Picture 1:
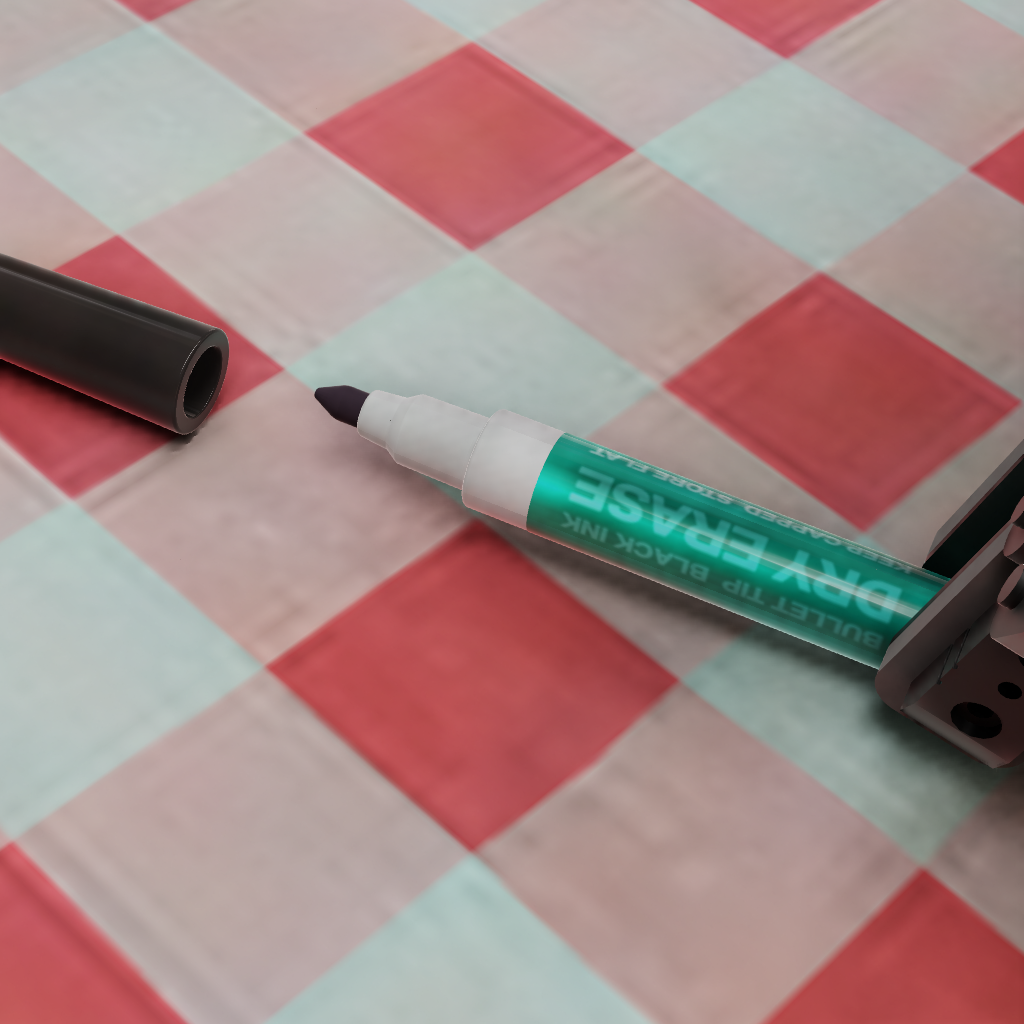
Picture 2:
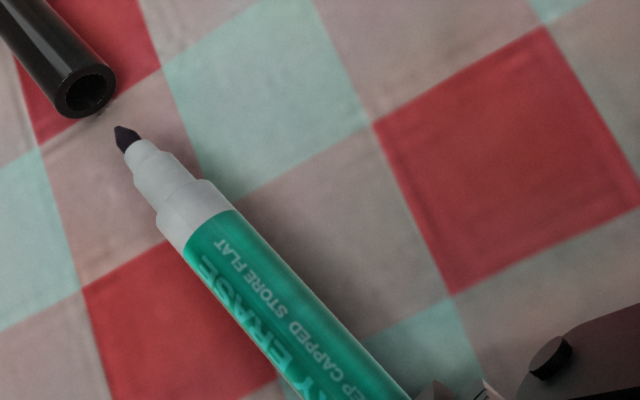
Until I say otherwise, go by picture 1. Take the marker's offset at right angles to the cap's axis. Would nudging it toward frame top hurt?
Yes
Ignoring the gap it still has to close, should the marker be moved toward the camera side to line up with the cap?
No
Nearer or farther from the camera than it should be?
nearer
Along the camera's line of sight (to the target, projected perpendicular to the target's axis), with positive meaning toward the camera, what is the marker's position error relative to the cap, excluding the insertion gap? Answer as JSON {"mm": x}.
{"mm": 3}
